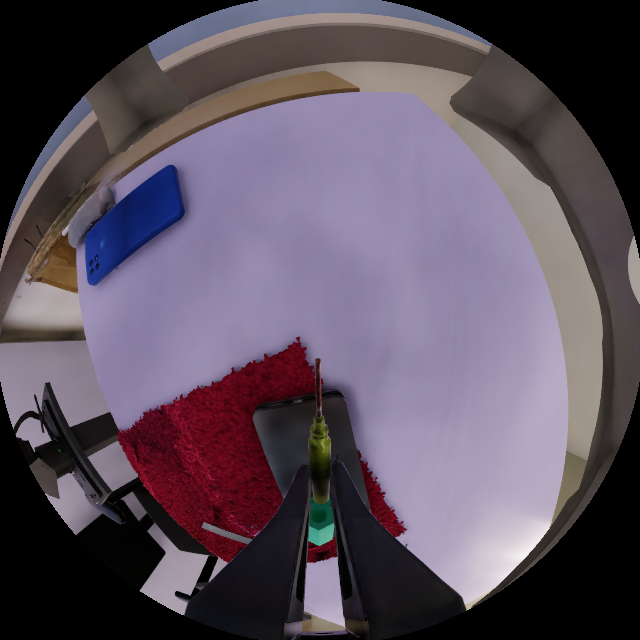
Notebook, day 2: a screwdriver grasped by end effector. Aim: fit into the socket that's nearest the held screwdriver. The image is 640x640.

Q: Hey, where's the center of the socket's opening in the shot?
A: (318, 515)
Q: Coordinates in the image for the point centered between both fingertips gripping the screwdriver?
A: (320, 471)
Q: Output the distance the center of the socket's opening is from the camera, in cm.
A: 14.7 cm
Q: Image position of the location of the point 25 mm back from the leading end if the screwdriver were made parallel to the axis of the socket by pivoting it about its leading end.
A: (321, 475)
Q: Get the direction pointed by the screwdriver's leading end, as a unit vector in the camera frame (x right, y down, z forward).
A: [0.02, 0.96, 0.27]
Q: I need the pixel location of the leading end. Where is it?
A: (321, 498)
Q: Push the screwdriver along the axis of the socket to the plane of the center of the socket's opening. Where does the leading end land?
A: (321, 512)
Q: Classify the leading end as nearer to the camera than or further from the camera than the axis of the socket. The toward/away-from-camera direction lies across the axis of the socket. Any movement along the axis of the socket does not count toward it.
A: Further
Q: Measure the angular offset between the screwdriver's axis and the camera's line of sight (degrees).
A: 29
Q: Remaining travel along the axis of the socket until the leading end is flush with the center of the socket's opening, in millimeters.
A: 22 mm
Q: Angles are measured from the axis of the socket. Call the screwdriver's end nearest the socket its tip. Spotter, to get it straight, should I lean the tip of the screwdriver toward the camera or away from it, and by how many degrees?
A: Away from the camera, 4°
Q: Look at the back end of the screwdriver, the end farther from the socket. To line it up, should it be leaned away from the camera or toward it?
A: Toward it
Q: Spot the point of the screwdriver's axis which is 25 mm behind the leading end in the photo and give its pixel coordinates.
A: (320, 473)
